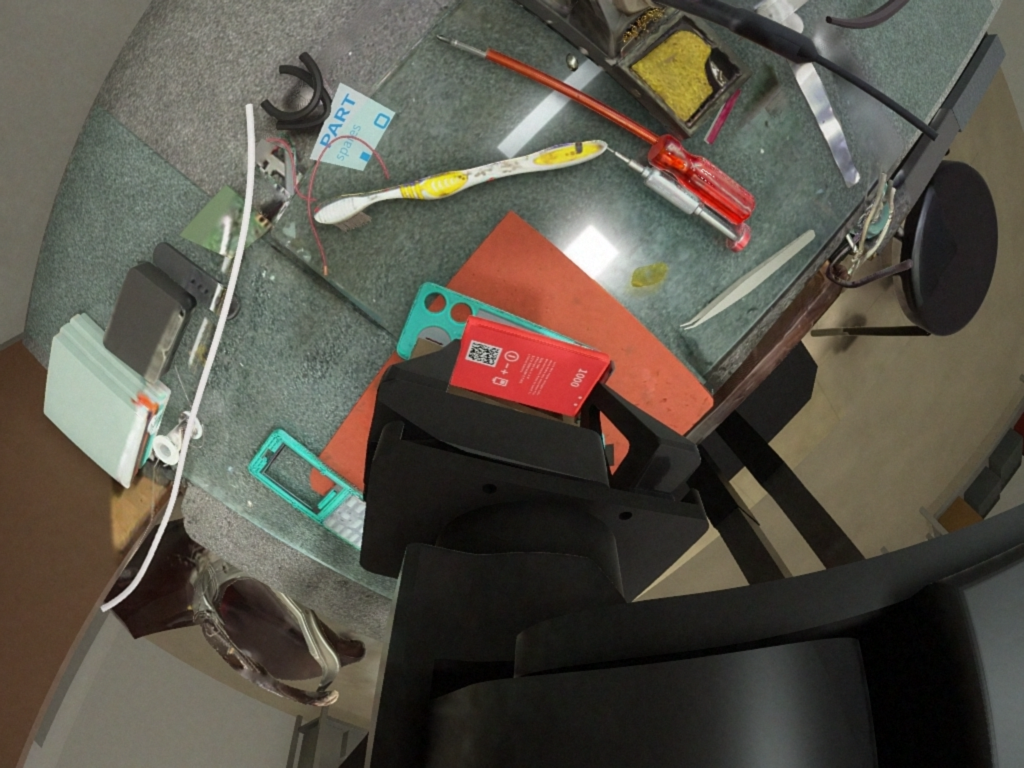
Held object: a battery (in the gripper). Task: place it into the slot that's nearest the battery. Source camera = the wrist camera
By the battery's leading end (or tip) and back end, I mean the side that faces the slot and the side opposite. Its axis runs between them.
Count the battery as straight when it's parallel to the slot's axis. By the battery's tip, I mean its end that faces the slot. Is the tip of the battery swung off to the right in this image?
Yes.
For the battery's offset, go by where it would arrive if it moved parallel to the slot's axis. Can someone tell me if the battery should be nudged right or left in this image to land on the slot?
It should be nudged left.
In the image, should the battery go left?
Yes
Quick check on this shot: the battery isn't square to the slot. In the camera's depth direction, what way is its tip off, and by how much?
Away from the camera, 9°
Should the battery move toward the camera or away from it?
away
